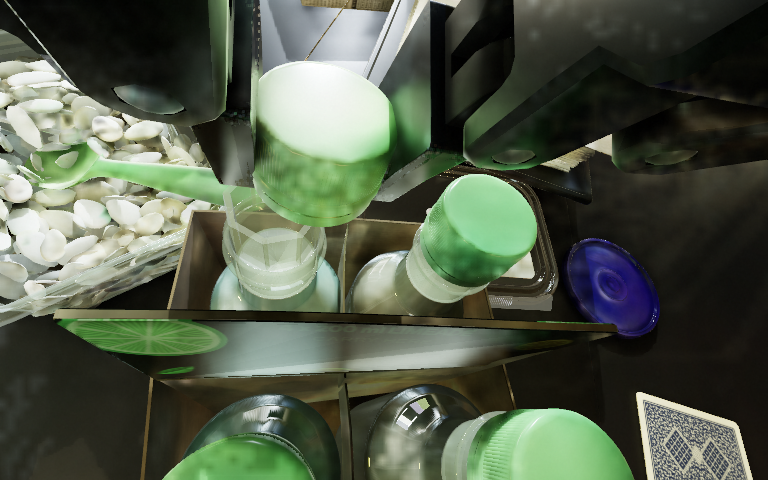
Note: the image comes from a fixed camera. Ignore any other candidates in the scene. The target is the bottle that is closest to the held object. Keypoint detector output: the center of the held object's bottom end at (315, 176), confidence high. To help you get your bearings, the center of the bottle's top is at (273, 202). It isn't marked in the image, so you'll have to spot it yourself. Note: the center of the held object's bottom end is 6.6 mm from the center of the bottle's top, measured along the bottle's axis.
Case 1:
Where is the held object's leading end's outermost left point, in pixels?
(251, 168)
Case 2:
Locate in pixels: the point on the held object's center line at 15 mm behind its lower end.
(327, 120)
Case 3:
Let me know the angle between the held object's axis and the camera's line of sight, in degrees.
40 deg
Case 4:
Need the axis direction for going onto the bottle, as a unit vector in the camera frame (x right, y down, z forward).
[-0.24, 0.47, 0.85]
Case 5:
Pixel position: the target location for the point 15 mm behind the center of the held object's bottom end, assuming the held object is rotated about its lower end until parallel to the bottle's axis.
(321, 121)
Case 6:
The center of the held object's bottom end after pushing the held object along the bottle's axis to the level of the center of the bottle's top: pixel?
(313, 194)
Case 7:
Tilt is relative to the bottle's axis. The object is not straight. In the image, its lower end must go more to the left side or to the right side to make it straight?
right
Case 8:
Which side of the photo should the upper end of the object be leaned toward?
The left.
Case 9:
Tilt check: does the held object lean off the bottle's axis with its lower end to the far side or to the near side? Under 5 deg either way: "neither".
neither
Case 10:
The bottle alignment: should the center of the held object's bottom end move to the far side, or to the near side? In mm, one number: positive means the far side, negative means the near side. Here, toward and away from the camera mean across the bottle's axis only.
-2.6
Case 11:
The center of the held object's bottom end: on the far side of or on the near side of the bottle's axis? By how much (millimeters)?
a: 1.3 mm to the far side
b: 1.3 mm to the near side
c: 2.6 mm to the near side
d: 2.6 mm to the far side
d
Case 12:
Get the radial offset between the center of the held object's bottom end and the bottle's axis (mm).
8.8 mm
